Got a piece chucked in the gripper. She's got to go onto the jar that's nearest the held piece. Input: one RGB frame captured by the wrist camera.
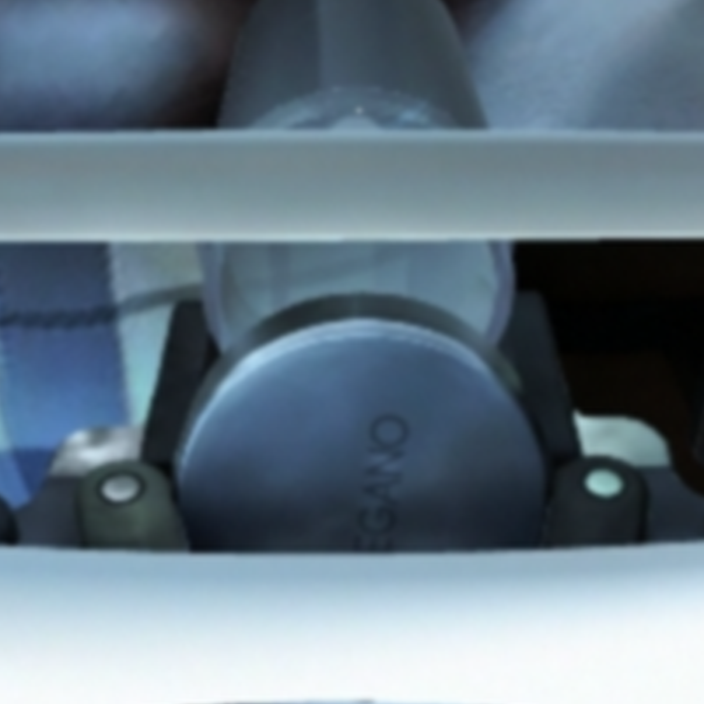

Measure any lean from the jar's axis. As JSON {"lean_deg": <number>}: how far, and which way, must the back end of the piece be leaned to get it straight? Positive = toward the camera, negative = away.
{"lean_deg": -15.3}
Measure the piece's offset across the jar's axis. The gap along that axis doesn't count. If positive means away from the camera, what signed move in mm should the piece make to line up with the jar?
-19.5 mm
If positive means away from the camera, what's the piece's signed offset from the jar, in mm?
+19.5 mm
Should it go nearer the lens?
Yes
